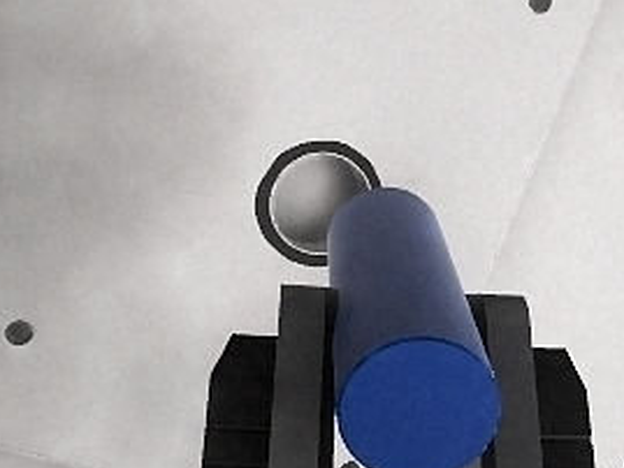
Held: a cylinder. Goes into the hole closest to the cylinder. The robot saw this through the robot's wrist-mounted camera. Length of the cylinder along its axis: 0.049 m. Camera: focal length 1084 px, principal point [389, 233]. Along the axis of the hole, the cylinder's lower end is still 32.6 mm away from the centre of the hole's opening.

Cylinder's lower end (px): [384, 240]
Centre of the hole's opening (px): [321, 204]
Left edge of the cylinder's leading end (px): [326, 240]
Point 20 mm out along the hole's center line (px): [349, 225]
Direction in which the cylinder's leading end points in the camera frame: [-0.07, -0.33, 0.94]
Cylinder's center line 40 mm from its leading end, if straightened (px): [486, 315]
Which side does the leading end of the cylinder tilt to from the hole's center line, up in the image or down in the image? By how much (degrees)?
Up, 8.2 degrees
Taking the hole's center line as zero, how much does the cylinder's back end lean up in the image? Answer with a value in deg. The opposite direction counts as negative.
-8.2
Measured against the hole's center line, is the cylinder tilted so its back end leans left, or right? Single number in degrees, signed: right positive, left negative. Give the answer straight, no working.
-11.3
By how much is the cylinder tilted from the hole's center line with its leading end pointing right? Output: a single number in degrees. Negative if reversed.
11.3
